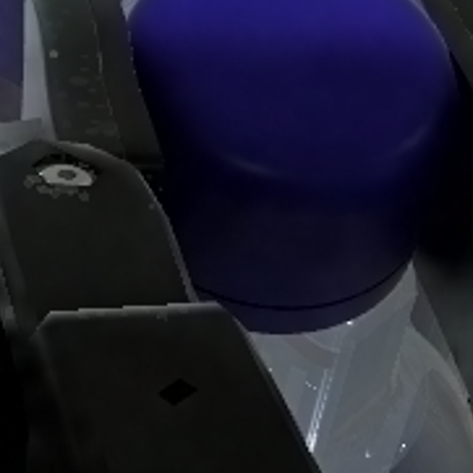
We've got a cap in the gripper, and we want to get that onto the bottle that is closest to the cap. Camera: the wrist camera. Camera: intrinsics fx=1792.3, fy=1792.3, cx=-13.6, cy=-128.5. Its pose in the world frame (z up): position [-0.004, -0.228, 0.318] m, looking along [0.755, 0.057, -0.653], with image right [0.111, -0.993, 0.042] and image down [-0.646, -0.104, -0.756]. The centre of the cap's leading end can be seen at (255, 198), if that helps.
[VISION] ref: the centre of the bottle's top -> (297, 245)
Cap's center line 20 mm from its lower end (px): (293, 51)
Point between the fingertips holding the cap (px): (243, 76)
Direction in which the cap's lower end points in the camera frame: [-0.06, 0.74, 0.67]
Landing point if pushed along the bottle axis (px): (238, 274)
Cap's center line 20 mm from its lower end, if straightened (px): (289, 46)
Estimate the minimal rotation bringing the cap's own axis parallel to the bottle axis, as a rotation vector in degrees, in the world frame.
[-1, 1, 0]
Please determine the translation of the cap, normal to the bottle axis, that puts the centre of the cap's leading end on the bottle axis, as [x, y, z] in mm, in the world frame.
[4.3, -5.7, 0.0]
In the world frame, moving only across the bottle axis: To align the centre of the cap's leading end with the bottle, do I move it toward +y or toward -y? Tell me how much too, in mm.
-y, 5.7 mm
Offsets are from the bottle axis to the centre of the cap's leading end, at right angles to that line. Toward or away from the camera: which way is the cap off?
Toward the camera
